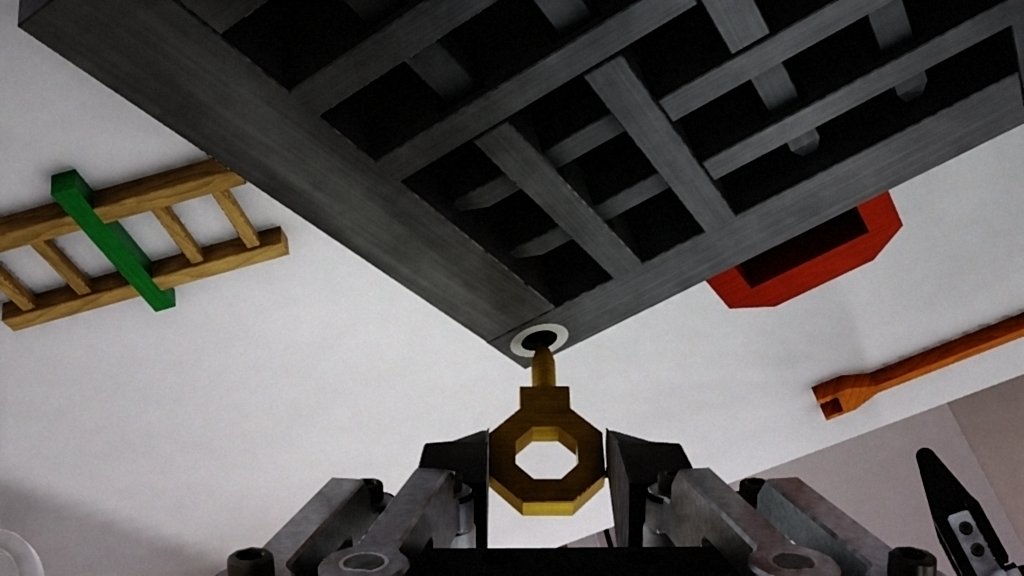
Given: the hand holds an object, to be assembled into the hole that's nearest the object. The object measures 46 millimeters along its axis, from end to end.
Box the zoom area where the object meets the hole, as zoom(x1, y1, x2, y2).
zoom(450, 290, 630, 470)
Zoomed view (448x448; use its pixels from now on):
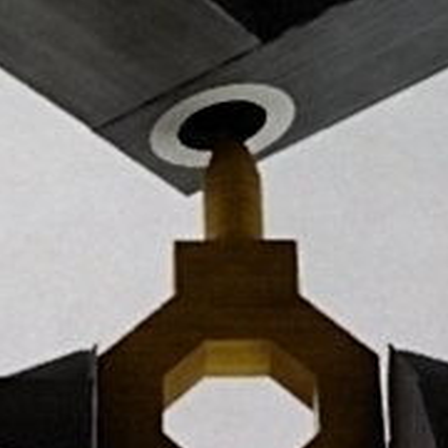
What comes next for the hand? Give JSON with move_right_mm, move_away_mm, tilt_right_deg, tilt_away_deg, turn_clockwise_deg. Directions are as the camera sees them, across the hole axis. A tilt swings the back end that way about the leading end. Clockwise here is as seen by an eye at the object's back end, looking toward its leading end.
{"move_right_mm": -0.2, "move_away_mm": 0.1, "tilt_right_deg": 11, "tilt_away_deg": 12, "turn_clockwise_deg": 0}
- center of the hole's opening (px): (222, 125)
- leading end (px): (231, 149)
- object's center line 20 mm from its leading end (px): (236, 311)
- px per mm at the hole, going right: 9.9
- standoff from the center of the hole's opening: 3 mm
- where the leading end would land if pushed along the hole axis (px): (224, 124)
